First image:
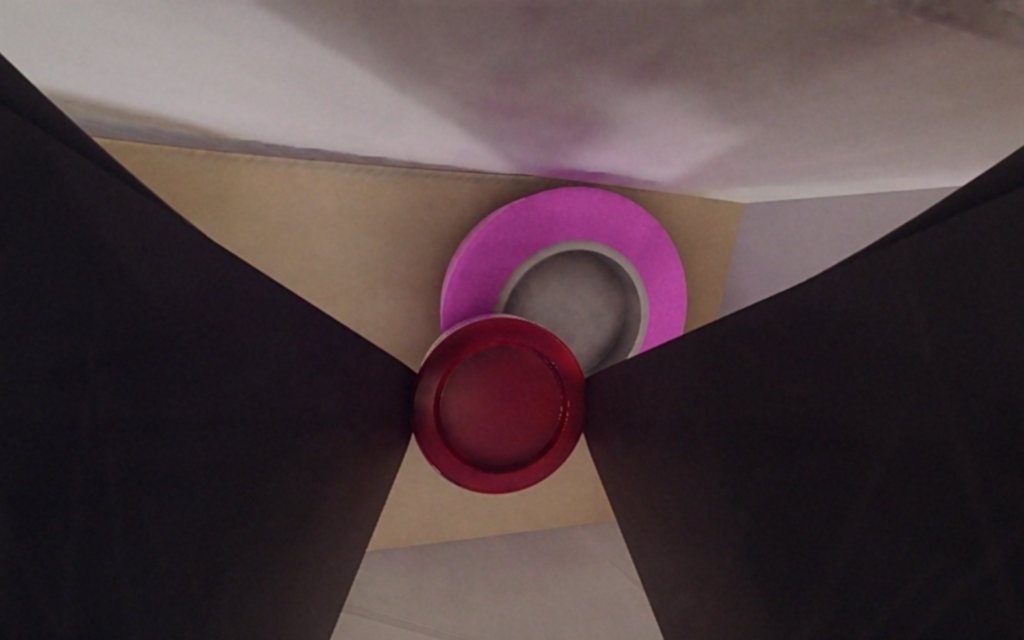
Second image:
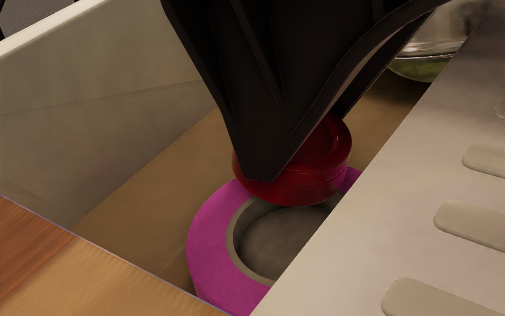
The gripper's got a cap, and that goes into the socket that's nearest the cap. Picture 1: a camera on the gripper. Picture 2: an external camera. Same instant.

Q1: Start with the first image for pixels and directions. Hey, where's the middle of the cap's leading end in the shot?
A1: x=495, y=390
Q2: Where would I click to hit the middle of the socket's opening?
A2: x=573, y=325
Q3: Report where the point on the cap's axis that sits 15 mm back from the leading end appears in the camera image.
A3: x=502, y=405
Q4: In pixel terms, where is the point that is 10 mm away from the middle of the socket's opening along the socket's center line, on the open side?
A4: x=587, y=335
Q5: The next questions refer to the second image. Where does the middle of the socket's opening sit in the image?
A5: x=297, y=230
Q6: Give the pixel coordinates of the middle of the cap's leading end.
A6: x=288, y=164
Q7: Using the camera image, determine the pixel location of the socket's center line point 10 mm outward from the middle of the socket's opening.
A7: x=295, y=210
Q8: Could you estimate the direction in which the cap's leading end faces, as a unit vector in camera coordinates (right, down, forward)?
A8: [-0.09, 0.73, 0.67]
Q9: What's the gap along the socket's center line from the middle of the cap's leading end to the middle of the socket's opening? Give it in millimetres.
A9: 5.4 mm
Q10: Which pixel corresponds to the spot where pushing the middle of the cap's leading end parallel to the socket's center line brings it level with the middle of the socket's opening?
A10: x=289, y=175
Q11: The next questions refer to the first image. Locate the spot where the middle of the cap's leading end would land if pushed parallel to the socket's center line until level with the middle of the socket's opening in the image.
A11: x=492, y=382
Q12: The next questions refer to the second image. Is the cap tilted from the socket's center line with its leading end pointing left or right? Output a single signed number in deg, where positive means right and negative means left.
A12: -12.4
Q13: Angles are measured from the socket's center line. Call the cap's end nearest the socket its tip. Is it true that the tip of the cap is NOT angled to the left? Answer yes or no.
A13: no
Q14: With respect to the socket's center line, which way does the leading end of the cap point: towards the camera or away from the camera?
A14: away
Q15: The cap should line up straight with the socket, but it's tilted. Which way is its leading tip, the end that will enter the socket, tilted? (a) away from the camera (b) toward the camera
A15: a
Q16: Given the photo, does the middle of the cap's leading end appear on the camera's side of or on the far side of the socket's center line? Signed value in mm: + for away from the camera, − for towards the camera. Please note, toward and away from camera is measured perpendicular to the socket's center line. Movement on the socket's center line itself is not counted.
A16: +30.6
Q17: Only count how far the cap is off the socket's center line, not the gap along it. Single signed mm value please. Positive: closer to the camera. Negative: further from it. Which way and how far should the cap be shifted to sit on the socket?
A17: 30.6
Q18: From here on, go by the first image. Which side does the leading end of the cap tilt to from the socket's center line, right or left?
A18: right
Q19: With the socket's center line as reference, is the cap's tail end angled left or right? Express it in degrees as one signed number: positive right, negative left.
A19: -2.6
